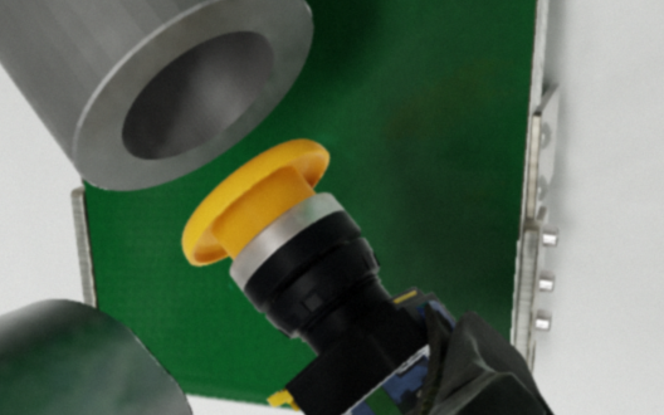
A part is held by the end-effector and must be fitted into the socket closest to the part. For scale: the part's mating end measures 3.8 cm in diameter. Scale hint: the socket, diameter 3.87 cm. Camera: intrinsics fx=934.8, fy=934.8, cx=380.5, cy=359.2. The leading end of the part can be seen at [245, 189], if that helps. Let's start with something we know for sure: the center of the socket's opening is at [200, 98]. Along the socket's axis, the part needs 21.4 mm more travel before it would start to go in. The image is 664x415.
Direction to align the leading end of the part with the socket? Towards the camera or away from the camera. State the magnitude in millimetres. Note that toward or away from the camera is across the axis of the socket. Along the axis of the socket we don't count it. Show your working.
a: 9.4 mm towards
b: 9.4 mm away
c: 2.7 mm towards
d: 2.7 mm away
Leading end at [245, 189], socket at [200, 98]
Gap along the axis ≈ 21.4 mm
Pushed straight in, it lands at [188, 114]
Its miss has a component of 5.8 px away from the camera
Scale that way ≈ 2.17 px/mm
Offset = 5.8 / 2.17 = 2.7 mm
=> c
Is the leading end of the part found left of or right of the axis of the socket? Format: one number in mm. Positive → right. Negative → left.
-4.1
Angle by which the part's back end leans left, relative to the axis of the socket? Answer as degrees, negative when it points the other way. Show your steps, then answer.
Leading end at [245, 189]
50 mm back along its center line: [388, 370]
If it were straight, that would be at [382, 373]
The difference has a component of 6.6 px right
At about 4.75 px/mm, that's 6.6 / 4.75 = 1.4 mm
Its back end leans asin(1.4 / 50) = 2° that way, so its leading end points left
=> -2
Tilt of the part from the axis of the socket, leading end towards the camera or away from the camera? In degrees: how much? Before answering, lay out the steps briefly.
If it were straight, the part would be seen about 69° from end-on
It's seen about 73° from end-on
Its back end leans 73 - 69 = 4° away from the camera, so its leading end points towards the camera
=> Towards, 4°
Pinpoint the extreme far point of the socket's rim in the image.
[223, 130]
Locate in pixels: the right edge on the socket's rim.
[271, 44]
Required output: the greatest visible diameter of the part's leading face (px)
163 px
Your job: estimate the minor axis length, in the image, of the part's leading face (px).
49 px
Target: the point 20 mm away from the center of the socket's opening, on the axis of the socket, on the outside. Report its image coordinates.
[253, 169]
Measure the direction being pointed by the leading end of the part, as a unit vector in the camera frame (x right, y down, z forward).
[-0.62, -0.78, 0.07]
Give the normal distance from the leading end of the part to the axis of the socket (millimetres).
4.9 mm
